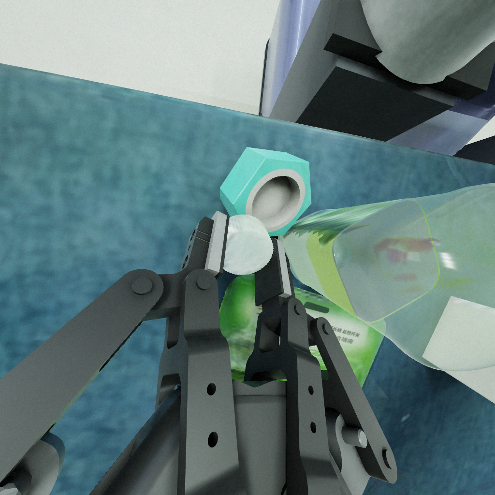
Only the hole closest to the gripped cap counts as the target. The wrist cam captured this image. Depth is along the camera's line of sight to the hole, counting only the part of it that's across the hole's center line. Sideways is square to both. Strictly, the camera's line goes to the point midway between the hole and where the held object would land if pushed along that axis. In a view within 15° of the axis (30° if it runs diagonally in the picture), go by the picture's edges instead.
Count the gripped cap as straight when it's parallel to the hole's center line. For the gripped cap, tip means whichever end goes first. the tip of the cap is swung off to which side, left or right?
right
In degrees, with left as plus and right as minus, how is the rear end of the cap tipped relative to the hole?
+8°
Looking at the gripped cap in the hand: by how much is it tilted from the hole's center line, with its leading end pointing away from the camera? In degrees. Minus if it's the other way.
12
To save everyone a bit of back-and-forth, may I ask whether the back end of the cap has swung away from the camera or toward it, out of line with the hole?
Toward
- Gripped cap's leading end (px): [241, 237]
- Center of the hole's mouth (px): [276, 203]
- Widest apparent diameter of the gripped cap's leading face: 51 px
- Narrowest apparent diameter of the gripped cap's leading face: 43 px
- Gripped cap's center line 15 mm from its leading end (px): [245, 252]
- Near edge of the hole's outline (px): [263, 184]
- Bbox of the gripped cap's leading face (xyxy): [215, 214, 265, 257]
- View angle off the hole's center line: 42°
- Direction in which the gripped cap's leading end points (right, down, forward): [-0.17, -0.58, 0.80]
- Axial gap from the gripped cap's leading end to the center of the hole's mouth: 5.0 mm
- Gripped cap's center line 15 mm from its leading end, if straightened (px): [250, 252]
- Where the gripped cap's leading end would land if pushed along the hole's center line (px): [238, 233]
